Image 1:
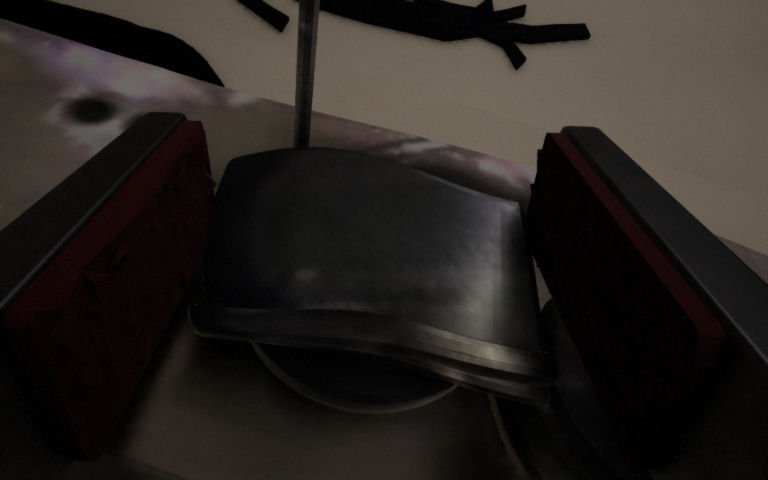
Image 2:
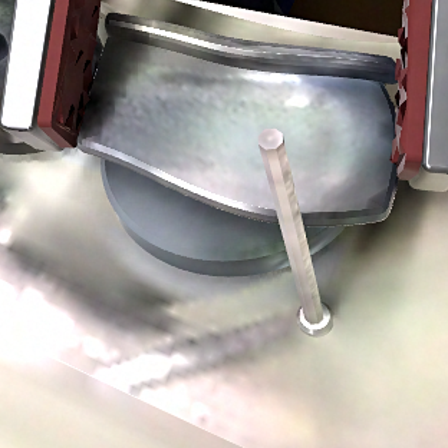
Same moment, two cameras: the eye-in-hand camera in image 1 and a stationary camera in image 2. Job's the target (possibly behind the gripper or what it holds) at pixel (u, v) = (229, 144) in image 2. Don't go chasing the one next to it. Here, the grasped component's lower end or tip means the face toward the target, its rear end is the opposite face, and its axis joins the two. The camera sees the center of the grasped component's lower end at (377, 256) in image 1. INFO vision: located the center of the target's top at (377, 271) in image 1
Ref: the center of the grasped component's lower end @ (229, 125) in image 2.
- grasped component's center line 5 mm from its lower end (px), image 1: (378, 242)
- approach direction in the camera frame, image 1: [-0.16, 0.54, 0.83]
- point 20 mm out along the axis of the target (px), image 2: (207, 64)
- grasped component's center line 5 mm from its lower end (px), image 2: (228, 103)
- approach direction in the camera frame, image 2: [0.25, 0.61, 0.75]
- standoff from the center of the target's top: 4.8 mm
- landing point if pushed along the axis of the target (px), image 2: (234, 143)
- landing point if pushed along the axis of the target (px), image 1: (372, 272)

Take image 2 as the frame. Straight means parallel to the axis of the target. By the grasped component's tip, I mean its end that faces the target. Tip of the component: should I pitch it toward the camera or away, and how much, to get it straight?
Away, 5°

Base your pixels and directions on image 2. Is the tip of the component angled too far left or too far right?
Too far left

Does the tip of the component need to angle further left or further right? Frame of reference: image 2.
Further right

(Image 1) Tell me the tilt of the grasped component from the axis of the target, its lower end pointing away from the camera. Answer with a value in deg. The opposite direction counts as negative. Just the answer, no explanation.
9

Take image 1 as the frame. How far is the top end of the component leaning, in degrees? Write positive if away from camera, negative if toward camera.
-9°
